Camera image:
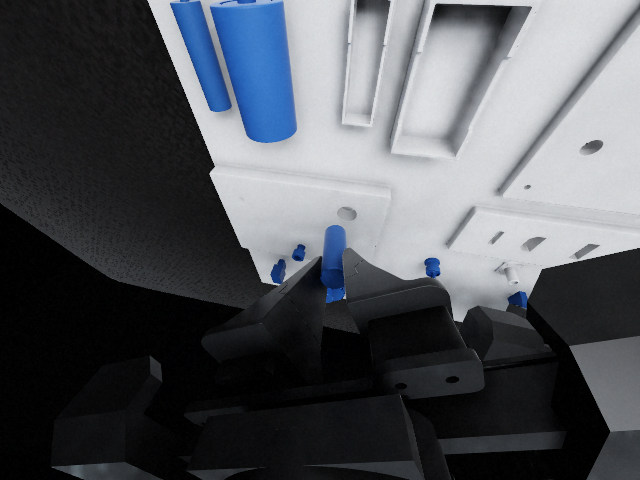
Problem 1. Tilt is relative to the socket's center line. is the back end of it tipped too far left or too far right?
right
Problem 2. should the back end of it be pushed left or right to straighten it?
left
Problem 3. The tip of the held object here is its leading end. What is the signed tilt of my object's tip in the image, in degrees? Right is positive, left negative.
-6°
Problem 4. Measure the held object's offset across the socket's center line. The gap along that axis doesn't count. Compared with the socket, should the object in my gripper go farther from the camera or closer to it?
It should go farther from the camera.
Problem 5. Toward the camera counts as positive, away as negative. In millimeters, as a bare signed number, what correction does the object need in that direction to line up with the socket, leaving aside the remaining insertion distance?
-8.6
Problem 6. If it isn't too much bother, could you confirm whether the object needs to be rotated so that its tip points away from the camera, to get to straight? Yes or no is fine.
No
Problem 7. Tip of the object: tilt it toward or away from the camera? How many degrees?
Toward, 20°
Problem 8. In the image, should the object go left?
No
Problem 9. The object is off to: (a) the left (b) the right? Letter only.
a
